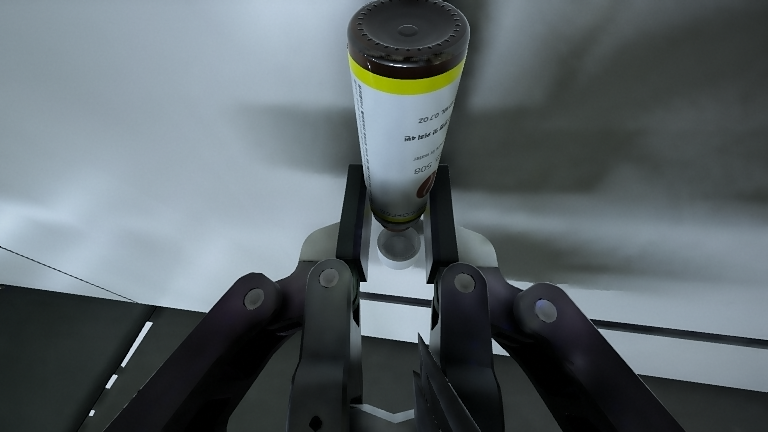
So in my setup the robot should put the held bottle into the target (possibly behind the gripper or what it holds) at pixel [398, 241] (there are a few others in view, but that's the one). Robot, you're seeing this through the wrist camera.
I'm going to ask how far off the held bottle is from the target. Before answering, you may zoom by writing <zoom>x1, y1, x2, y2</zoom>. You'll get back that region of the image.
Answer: <zoom>300, 40, 570, 310</zoom>
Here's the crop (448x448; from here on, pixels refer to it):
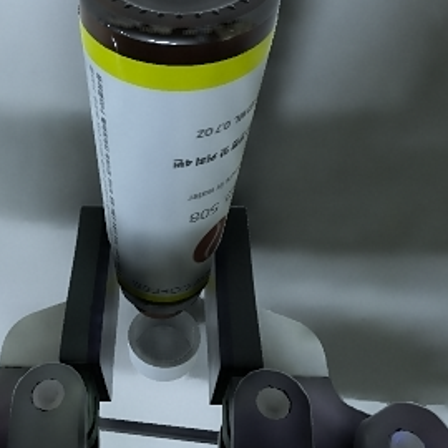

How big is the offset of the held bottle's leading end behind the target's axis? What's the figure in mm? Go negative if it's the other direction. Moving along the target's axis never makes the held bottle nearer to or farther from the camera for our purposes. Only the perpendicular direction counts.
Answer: 2

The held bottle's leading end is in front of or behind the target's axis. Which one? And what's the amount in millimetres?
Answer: behind, 2 mm

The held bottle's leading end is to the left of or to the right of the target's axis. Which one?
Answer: left

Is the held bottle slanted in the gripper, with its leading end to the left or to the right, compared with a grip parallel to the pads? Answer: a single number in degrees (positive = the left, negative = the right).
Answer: 1.1

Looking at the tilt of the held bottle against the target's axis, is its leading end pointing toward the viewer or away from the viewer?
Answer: away

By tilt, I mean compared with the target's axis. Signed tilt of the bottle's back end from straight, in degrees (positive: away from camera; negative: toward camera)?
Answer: -7.5°

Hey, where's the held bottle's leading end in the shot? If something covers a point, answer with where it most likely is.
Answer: [160, 291]

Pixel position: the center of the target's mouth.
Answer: [164, 334]

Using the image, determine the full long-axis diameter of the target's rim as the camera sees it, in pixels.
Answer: 61 px

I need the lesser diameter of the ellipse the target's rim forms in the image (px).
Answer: 52 px

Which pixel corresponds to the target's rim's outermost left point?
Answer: [134, 332]

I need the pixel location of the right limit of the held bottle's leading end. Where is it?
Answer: [191, 294]

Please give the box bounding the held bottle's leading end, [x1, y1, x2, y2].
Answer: [129, 265, 191, 319]

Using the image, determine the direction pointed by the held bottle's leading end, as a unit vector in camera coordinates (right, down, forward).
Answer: [0.01, 0.48, 0.88]

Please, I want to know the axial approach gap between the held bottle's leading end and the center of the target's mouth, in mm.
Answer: 18 mm

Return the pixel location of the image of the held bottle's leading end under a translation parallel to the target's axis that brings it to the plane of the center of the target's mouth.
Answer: [158, 327]

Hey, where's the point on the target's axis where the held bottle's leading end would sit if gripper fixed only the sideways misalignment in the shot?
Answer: [166, 299]
